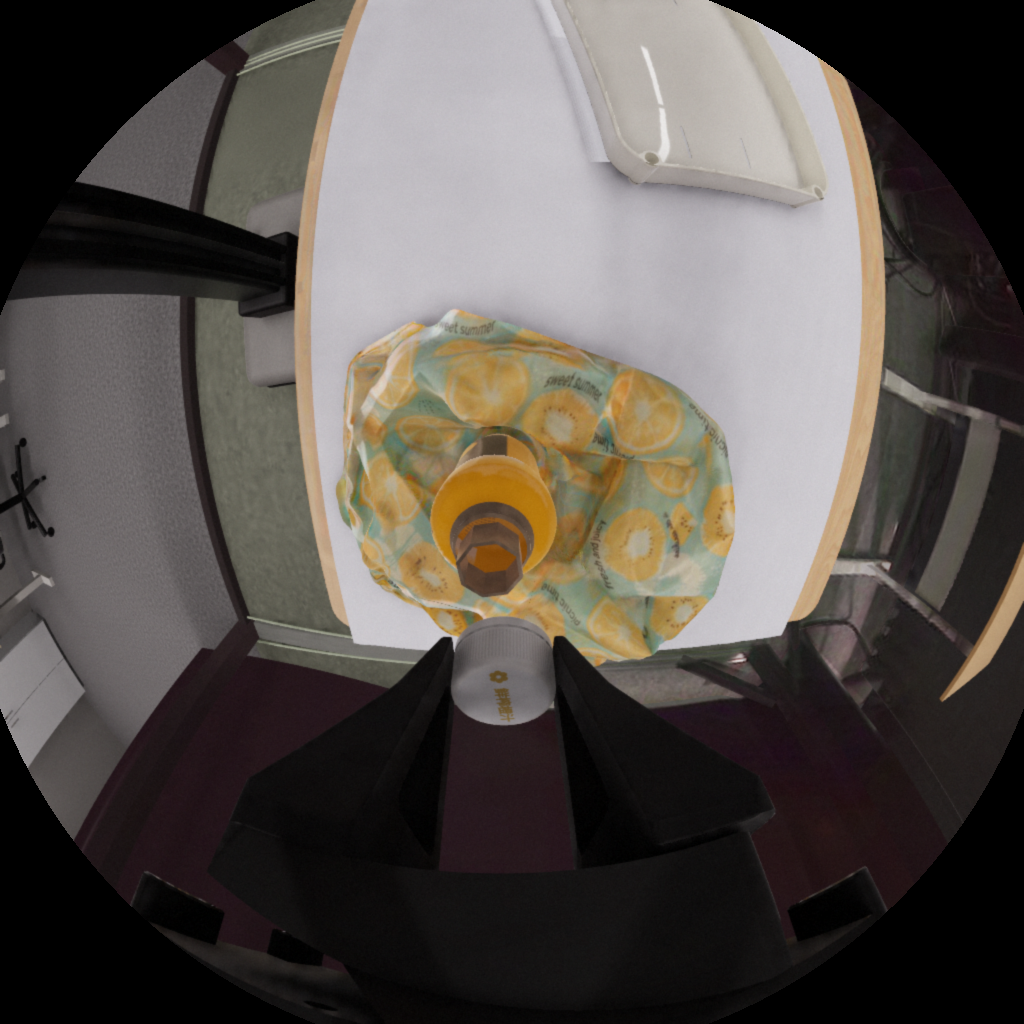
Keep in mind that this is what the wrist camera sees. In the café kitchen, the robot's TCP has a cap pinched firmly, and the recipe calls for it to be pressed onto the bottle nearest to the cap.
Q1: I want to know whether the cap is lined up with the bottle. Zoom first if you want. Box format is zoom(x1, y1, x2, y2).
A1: zoom(410, 490, 640, 720)
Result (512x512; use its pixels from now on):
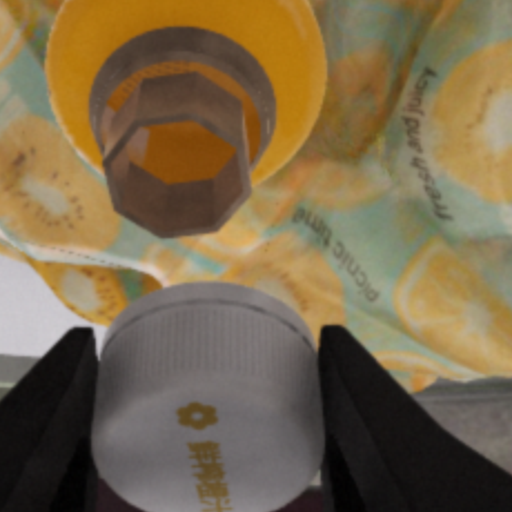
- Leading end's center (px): (209, 361)
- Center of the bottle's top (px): (177, 178)
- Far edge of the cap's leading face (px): (204, 430)
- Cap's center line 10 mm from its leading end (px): (208, 412)
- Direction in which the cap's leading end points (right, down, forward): [-0.01, -0.40, 0.92]
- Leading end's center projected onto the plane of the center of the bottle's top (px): (210, 234)
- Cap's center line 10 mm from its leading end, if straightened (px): (208, 411)
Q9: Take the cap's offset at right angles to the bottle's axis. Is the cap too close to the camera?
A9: No.
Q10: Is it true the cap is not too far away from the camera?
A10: No
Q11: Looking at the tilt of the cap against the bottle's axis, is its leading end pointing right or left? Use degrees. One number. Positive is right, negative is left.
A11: 0.2
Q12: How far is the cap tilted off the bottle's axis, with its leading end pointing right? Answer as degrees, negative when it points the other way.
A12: 0.2
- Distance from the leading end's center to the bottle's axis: 12.8 mm
